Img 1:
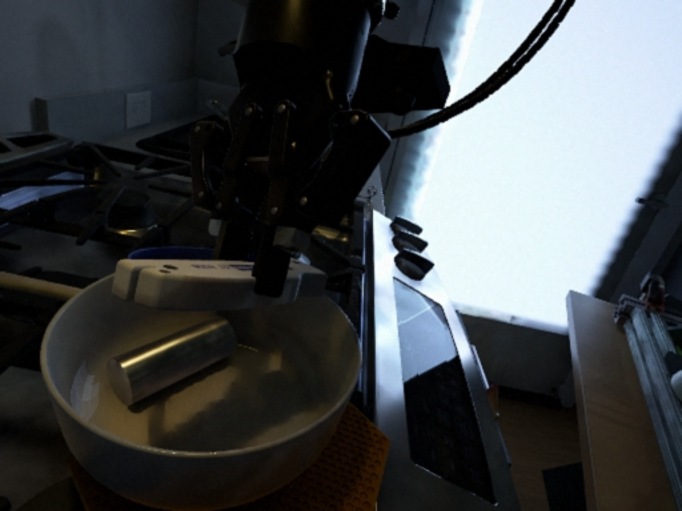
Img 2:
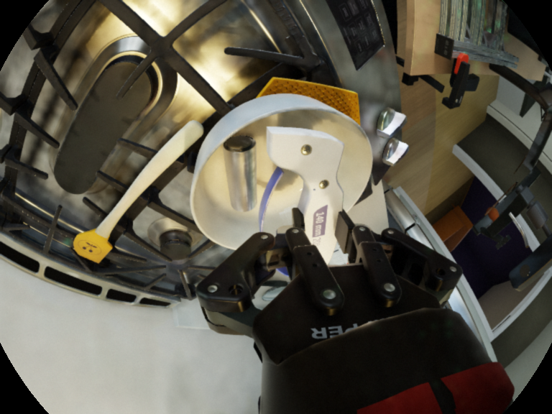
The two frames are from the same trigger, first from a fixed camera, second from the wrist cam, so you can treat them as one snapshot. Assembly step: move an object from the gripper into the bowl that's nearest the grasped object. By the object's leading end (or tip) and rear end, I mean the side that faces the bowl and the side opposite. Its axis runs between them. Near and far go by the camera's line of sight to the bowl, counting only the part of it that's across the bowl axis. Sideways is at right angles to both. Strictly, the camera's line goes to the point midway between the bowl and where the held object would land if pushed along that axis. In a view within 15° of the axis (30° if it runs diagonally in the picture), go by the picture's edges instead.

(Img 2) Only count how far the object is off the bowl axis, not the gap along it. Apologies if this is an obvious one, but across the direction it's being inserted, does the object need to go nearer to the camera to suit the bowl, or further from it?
further

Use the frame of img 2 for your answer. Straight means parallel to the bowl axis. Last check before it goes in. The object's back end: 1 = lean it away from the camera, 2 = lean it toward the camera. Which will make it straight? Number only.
1

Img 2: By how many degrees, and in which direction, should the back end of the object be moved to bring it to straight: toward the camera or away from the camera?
18°, away from the camera
